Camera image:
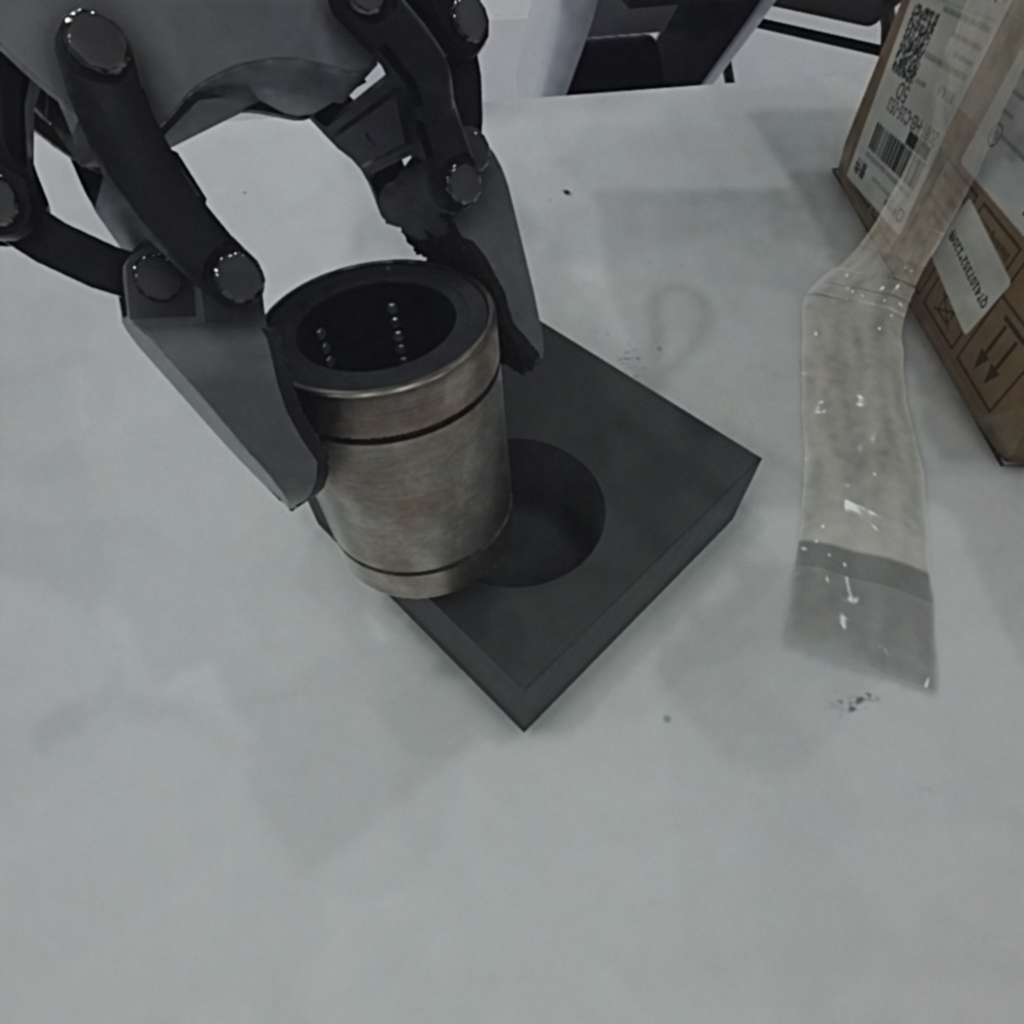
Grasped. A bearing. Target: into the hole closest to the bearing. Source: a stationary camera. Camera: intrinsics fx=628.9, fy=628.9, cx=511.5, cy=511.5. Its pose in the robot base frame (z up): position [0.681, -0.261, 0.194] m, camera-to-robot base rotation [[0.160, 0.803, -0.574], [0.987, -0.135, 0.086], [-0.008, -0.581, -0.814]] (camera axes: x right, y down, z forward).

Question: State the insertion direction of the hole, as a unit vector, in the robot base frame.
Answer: [0.00, 0.00, -1.00]

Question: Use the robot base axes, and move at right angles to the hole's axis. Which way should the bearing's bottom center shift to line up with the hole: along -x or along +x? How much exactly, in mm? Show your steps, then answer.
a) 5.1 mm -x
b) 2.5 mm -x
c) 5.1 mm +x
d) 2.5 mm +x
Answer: Move right ≈ 26.7 mm, along [0.04, 1.00, 0.00]
Move farther from the camera ≈ 6.2 mm, along [-1.00, 0.04, 0.00]
x: 26.7 × 0.04 + 6.2 × -1.0 = -5.1 mm
=> a

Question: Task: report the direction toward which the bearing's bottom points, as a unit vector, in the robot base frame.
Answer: [0.10, 0.03, -0.99]

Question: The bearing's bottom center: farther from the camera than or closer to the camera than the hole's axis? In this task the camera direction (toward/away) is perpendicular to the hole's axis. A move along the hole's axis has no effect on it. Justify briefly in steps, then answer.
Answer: Bottom at (427, 525), hole at (513, 506)
Gap along the axis ≈ 3.5 mm
Pushed straight in, it lands at (428, 532)
Its miss has a component of 16.6 px closer to the camera
Scale that way ≈ 2.67 px/mm
Offset = 16.6 / 2.67 = 6.2 mm
=> Closer

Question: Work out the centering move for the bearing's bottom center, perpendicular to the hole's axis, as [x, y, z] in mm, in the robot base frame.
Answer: [-5.2, 26.9, 0.0]

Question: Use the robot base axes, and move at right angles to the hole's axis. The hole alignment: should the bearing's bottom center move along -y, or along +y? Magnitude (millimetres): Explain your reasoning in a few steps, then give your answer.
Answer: Move right ≈ 26.7 mm, along [0.04, 1.00, 0.00]
Move farther from the camera ≈ 6.2 mm, along [-1.00, 0.04, 0.00]
y: 26.7 × 1.0 + 6.2 × 0.04 = 26.9 mm
=> +y, 26.9 mm

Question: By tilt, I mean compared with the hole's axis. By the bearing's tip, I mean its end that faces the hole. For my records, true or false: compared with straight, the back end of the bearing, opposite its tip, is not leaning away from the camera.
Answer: False

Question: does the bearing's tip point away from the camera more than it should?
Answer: no

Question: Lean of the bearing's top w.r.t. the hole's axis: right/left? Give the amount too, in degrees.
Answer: Left, 2°

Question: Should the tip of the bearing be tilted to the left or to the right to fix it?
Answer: The tip should be tilted to the left.
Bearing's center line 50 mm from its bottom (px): (393, 392)
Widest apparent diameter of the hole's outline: 183 px
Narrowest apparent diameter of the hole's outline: 148 px
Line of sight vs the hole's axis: 36°
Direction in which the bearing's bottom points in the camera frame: [0.06, 0.65, 0.76]
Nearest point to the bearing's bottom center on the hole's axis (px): (513, 499)
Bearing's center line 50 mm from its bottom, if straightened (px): (402, 404)
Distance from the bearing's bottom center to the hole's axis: 27.4 mm
